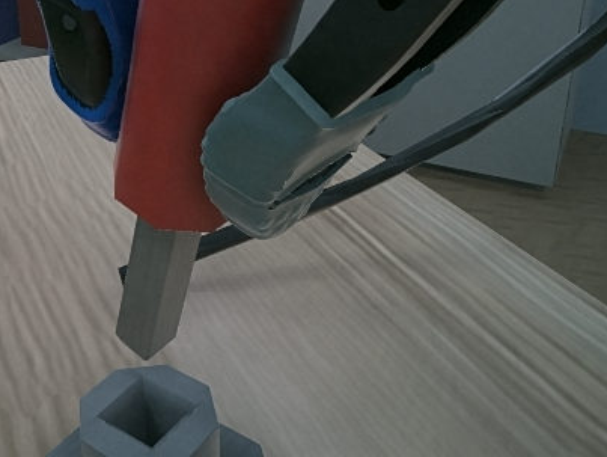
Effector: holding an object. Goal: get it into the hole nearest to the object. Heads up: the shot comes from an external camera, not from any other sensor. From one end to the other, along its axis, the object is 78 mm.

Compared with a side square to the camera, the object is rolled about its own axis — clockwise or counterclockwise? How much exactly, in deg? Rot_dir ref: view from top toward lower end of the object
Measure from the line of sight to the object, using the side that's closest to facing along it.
32.0 degrees clockwise
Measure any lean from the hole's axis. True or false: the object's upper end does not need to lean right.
true
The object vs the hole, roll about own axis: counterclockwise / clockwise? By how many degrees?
2.0 degrees clockwise
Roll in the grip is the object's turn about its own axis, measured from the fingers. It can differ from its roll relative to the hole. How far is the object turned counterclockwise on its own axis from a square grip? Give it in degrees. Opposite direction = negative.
-0.8
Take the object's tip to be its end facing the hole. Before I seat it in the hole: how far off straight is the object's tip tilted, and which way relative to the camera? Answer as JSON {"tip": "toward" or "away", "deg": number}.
{"tip": "away", "deg": 12.4}
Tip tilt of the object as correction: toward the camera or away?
As correction, the tip should be tilted 12.4° toward the camera.
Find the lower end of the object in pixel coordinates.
(143, 342)
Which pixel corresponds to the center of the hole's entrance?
(147, 411)
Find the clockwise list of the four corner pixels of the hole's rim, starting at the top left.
(99, 416), (142, 378), (195, 406), (152, 448)
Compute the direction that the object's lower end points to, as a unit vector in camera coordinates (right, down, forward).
[-0.14, 0.83, 0.55]
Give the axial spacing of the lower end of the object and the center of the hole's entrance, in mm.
14.8
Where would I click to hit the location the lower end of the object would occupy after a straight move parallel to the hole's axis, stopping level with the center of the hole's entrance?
(147, 410)
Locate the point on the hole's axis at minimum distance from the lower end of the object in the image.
(144, 343)
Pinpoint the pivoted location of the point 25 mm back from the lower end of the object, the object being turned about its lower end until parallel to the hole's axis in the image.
(137, 214)
